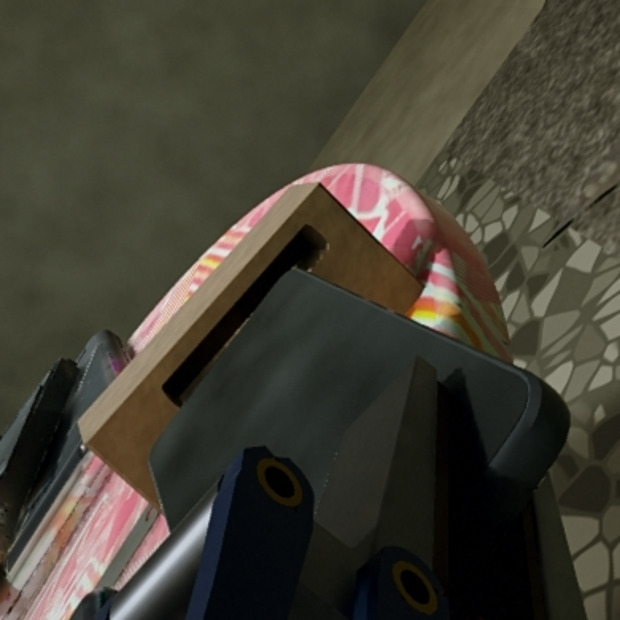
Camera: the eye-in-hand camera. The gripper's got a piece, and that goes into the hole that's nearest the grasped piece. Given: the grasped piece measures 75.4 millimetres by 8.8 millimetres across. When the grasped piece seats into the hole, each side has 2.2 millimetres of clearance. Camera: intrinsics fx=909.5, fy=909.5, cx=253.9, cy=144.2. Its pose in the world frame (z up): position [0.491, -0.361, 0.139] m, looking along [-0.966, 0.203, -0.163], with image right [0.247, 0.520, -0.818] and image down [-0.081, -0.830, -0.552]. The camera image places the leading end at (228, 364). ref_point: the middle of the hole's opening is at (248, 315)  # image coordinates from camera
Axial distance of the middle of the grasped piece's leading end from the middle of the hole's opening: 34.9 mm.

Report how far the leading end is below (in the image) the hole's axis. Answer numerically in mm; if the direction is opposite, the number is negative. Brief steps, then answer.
Leading end at (228, 364), hole at (248, 315)
Gap along the axis ≈ 34.9 mm
Pushed straight in, it lands at (206, 349)
Its miss has a component of 32.5 px toward the bottom of the picture
Scale that way ≈ 2.85 px/mm
Offset = 32.5 / 2.85 = 11.4 mm
So: 11.4
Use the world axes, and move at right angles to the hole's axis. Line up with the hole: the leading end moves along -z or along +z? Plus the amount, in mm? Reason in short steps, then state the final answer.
Move right ≈ 15.1 mm, along [0.00, 0.54, -0.84]
Move toward the bottom of the picture ≈ -11.4 mm, along [0.00, -0.84, -0.54]
z: 15.1 × -0.84 + -11.4 × -0.54 = -6.5 mm
So: 6.5 mm -z
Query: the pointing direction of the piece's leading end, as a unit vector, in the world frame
[-1.00, 0.08, 0.00]
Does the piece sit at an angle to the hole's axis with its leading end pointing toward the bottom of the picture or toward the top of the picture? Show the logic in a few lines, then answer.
Leading end at (228, 364)
50 mm back along its center line: (262, 405)
If it were straight, that would be at (270, 393)
The difference has a component of 12.3 px toward the bottom of the picture
At about 3.88 px/mm, that's 12.3 / 3.88 = 3.2 mm
Its back end leans asin(3.2 / 50) = 4° that way, so its leading end points toward the top of the picture
So: up
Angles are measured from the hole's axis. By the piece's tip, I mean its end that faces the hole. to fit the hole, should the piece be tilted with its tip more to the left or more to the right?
left
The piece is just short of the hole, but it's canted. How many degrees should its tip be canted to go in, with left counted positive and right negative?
+2°
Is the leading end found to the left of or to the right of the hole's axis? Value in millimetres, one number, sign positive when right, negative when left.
-15.1
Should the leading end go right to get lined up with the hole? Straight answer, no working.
yes
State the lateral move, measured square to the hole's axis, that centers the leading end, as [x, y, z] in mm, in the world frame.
[0.0, 17.7, -6.6]
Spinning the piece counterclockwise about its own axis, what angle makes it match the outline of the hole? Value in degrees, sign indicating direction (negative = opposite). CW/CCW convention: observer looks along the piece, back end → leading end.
-5
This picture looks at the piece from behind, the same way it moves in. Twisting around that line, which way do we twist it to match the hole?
Clockwise.
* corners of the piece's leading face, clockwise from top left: (282, 272), (302, 287), (171, 459), (151, 444)
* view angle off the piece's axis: 16°
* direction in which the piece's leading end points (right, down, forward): [-0.21, 0.02, 0.98]
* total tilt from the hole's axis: 4°
